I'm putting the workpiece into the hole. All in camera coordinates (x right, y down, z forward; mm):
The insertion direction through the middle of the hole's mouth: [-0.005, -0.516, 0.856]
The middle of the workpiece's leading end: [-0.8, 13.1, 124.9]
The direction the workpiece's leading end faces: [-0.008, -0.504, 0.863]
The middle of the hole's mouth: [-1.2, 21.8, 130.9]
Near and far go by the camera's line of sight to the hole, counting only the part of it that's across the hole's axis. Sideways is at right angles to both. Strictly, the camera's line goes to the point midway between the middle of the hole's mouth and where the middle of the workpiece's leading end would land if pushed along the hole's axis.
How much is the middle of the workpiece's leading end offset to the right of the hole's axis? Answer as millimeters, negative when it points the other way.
0.3
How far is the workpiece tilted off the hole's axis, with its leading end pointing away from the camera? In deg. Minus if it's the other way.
1
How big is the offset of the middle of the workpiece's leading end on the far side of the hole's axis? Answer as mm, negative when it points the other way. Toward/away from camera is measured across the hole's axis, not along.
-10.6
